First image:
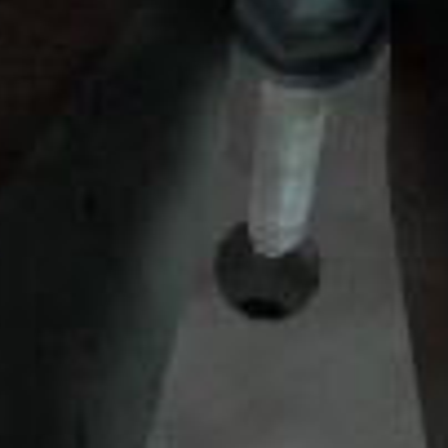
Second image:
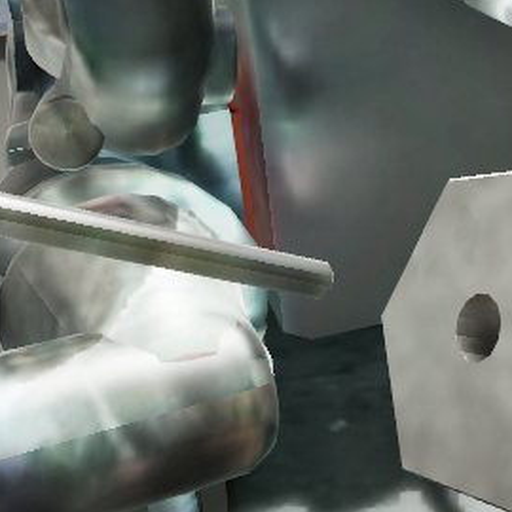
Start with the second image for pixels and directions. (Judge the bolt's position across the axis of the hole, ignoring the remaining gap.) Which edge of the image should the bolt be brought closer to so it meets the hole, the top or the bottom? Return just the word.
bottom
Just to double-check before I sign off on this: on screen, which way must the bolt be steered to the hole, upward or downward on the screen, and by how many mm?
Downward, 1.7 mm
